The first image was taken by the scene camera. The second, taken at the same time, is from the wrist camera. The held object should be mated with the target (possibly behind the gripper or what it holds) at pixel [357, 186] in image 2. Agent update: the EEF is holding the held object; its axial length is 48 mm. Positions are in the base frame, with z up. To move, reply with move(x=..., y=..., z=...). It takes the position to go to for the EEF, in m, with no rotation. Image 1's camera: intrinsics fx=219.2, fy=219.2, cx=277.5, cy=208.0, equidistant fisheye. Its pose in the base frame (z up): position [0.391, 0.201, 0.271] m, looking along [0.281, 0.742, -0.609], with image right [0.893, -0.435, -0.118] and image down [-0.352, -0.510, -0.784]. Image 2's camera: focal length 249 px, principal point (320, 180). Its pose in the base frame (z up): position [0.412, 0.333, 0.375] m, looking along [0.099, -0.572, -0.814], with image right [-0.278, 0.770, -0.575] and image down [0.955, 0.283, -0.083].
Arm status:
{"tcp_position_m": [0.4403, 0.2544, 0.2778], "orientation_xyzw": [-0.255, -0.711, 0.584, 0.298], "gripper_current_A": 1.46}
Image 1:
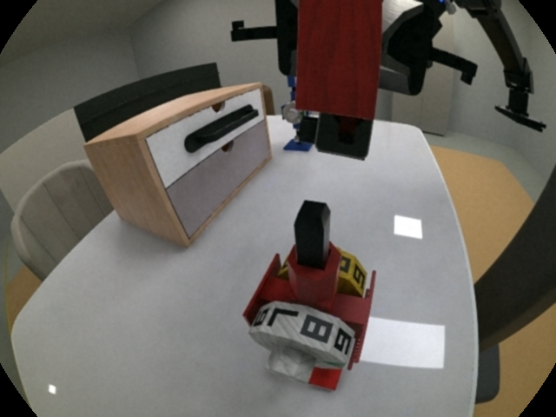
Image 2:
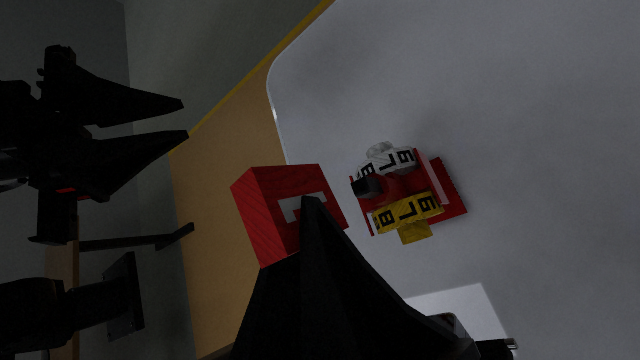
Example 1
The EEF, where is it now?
[0.4403, 0.2544, 0.2778]
